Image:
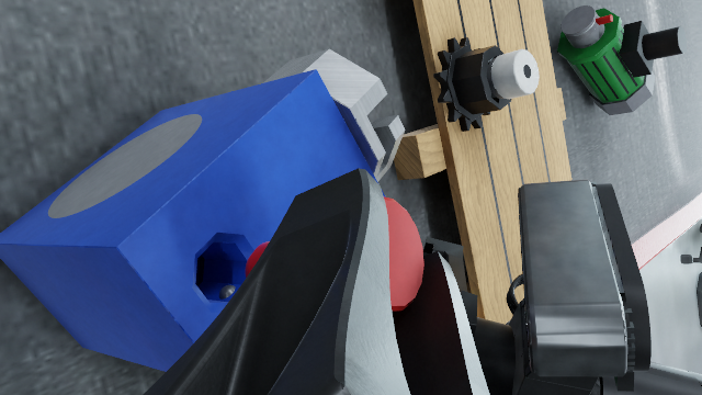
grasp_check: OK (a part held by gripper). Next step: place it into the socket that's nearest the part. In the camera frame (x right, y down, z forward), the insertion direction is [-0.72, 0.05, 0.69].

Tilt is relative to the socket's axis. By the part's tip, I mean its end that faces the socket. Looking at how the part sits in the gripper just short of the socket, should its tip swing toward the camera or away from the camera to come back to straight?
Its tip should swing 4.8° away from the camera.

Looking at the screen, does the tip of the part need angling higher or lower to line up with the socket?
Higher

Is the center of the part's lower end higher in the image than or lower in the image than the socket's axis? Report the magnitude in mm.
higher, 0.4 mm

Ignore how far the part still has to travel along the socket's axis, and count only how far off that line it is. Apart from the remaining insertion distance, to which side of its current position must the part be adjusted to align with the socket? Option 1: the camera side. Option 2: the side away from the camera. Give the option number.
1

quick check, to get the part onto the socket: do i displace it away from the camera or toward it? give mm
toward the camera, 2.2 mm

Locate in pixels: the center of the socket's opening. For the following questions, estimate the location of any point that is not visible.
(227, 272)

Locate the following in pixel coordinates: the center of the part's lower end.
(261, 273)

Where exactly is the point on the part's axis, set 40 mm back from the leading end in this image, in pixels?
(380, 254)

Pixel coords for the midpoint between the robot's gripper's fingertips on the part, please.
(374, 233)

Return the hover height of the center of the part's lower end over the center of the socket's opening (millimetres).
12.6 mm

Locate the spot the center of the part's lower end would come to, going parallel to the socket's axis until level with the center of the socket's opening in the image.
(234, 271)

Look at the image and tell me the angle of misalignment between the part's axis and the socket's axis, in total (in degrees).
9.5 degrees
